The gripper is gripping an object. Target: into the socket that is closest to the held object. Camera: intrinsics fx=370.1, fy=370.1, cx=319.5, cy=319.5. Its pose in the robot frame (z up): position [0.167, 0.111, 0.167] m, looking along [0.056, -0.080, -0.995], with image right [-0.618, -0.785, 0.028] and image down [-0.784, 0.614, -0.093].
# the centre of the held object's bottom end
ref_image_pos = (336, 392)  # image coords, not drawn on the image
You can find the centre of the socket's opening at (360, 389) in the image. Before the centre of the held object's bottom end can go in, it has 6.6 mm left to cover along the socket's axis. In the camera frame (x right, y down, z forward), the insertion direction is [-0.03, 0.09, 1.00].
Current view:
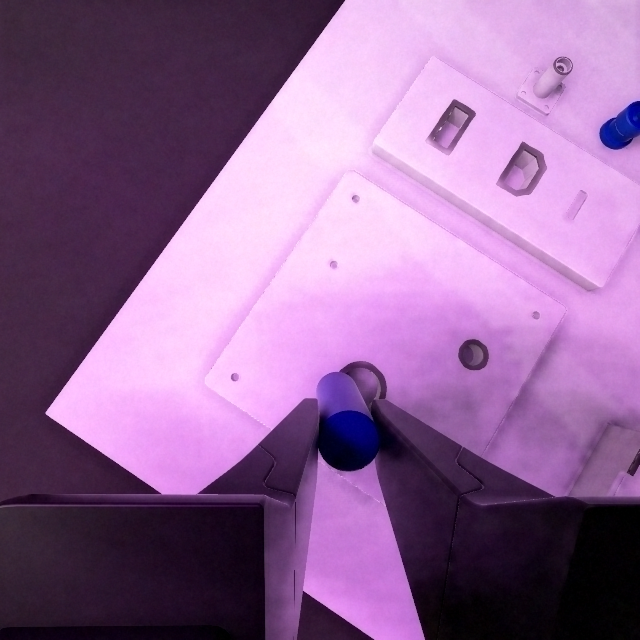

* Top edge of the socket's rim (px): (359, 367)
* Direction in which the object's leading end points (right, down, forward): [-0.02, -0.06, 1.00]
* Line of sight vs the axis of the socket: 9 degrees
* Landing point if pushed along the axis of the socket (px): (335, 390)
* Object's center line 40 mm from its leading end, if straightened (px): (347, 406)
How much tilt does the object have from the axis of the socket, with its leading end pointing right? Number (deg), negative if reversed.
0
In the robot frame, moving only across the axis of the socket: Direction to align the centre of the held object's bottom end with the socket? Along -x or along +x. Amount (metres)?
-x, 0.0058 m
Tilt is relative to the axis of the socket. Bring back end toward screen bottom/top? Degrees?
Toward screen top, 9°
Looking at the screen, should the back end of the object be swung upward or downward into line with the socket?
upward
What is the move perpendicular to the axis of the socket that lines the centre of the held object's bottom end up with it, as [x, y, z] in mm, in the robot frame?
[-5.8, -8.2, 0.0]
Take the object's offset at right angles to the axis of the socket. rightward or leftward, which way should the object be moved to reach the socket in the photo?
rightward
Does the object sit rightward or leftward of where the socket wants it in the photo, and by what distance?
Leftward, 10.1 mm
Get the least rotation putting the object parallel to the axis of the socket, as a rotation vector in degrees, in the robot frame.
[6, 7, 0]
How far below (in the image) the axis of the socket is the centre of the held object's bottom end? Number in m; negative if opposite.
+0.0005
